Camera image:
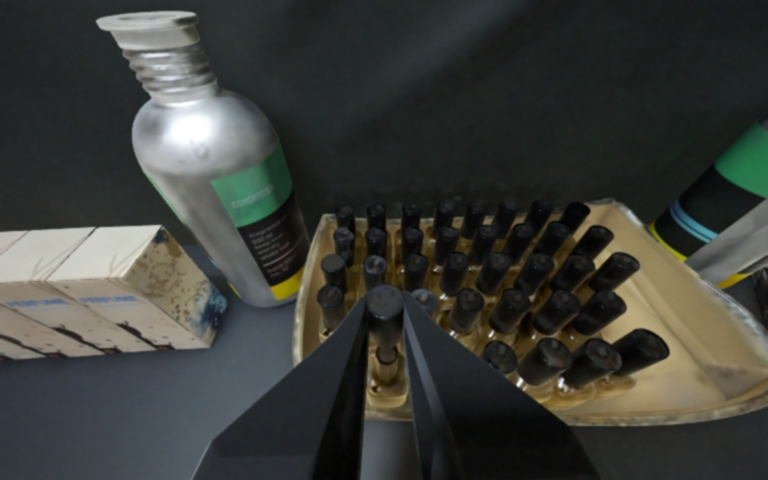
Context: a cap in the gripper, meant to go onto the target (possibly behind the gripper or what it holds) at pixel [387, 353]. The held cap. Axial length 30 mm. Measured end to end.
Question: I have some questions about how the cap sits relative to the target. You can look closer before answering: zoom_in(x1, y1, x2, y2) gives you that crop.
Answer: zoom_in(330, 270, 430, 370)
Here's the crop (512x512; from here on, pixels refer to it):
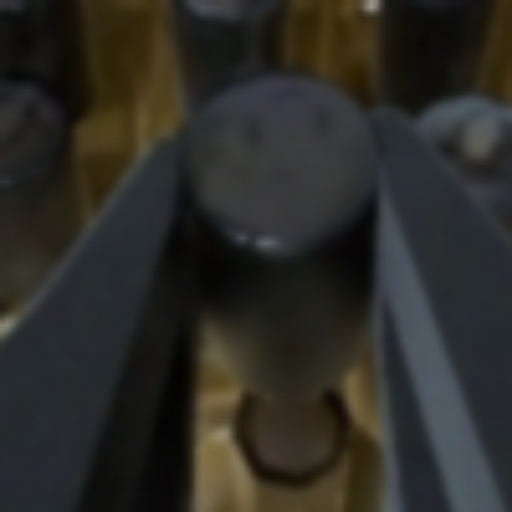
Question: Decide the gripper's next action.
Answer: Shift the cap 4.3 mm closer to the camera. Then push it straight on.
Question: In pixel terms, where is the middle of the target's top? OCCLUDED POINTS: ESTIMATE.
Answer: (292, 426)
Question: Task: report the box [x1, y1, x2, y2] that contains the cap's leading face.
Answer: [202, 233, 375, 403]
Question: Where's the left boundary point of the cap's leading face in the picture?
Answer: (202, 313)
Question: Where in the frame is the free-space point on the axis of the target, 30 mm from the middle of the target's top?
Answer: (295, 288)
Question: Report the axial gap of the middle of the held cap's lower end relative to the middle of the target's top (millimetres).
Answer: 15.4
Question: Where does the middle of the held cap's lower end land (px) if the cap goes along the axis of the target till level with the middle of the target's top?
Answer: (288, 381)
